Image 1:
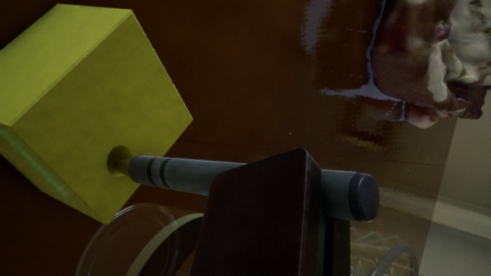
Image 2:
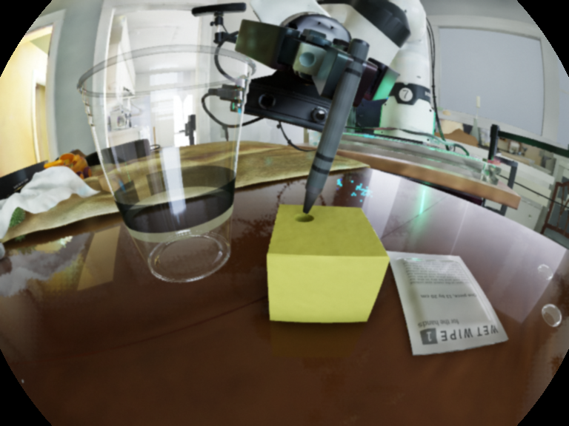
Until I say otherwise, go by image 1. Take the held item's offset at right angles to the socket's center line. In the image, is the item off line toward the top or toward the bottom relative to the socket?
Toward the bottom
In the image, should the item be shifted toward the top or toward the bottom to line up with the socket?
Toward the top
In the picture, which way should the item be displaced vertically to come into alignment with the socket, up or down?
Up
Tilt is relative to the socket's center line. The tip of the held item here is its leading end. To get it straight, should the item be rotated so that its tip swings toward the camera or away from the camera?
Toward the camera
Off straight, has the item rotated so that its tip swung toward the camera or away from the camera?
Away from the camera
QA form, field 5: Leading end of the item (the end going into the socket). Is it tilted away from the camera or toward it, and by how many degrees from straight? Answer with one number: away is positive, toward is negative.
13°
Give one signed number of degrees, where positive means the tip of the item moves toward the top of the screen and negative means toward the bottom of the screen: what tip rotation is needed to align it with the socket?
8
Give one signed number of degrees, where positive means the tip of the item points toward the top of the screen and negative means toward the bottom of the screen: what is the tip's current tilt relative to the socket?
-8
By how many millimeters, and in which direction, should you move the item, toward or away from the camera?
1.7 mm away from the camera
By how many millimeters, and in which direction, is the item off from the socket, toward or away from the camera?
1.7 mm toward the camera
